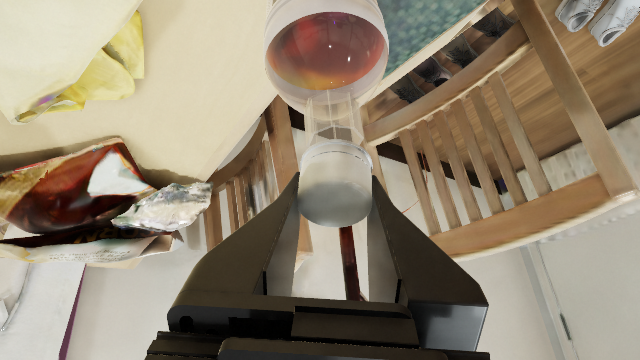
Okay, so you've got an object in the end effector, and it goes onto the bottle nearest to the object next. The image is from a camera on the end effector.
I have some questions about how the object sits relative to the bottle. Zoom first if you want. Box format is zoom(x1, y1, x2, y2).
zoom(240, 100, 400, 260)
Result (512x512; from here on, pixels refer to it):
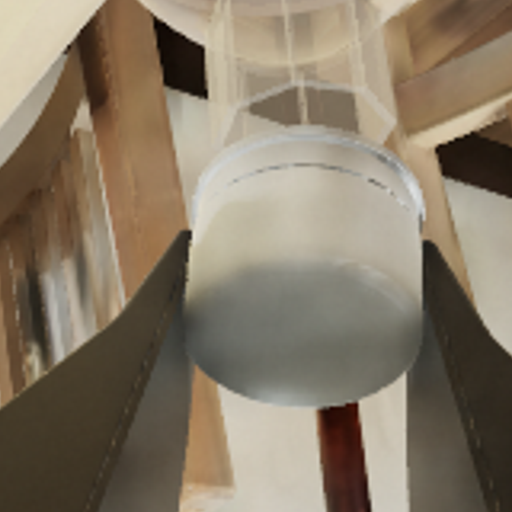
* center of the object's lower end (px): x=307, y=210
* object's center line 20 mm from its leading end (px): x=303, y=322
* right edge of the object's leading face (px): x=423, y=205
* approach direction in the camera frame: [-0.07, -0.88, 0.46]
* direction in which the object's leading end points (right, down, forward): [0.05, -0.74, 0.67]
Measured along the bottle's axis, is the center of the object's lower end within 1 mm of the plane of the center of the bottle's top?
no
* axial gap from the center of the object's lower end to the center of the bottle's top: 1.03 cm
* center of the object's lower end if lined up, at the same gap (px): x=311, y=198
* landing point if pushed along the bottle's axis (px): x=300, y=147
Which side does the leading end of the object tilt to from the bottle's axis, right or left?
right
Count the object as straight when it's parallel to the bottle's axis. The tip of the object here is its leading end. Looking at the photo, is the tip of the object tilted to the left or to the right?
To the right.
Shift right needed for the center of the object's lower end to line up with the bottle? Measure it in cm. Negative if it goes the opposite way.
+0.07
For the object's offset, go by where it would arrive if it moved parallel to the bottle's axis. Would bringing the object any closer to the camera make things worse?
No
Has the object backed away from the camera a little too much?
Yes
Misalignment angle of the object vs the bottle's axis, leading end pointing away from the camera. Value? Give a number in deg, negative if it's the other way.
+15.1
